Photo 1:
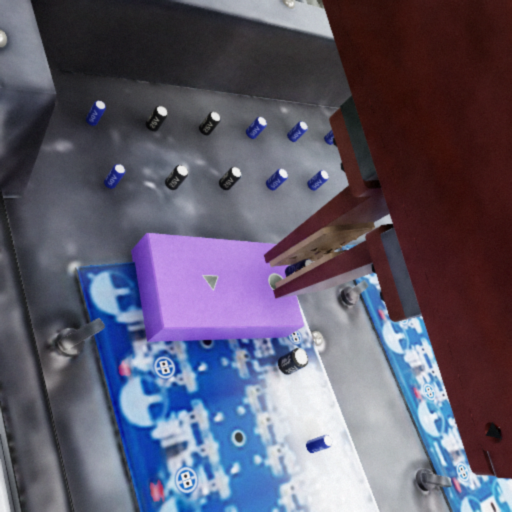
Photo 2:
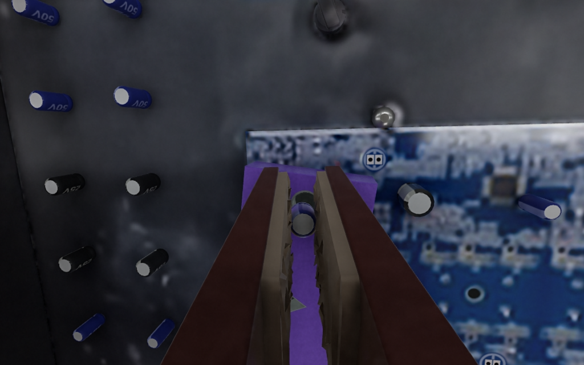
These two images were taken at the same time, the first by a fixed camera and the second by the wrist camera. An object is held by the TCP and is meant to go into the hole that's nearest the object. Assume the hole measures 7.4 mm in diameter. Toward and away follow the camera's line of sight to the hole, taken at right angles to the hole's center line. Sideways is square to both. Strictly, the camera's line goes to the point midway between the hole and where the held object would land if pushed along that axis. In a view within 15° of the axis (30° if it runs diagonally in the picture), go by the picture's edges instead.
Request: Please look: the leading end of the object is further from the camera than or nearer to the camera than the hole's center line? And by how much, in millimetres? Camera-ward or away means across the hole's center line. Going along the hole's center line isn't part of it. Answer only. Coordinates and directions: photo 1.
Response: Nearer, 0.1 mm
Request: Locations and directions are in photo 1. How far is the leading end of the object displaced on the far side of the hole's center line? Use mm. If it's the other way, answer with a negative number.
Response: -0.1
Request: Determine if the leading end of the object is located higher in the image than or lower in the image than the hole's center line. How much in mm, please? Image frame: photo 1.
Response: Lower, 0.1 mm
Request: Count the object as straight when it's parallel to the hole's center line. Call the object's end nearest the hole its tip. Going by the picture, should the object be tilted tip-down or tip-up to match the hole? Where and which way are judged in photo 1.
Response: tip-down
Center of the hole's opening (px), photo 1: (277, 283)
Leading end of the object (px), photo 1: (289, 274)
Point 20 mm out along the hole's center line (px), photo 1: (307, 261)
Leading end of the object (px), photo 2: (302, 214)
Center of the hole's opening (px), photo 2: (305, 205)
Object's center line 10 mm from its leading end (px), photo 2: (303, 223)
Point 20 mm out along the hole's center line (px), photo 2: (295, 229)
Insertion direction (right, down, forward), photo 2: [0.15, -0.18, 0.97]
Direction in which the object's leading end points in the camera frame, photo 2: [0.01, -0.09, 1.00]
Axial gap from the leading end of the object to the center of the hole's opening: 8.7 mm
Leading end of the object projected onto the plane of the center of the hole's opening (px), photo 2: (305, 205)
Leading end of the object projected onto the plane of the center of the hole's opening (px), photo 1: (277, 283)
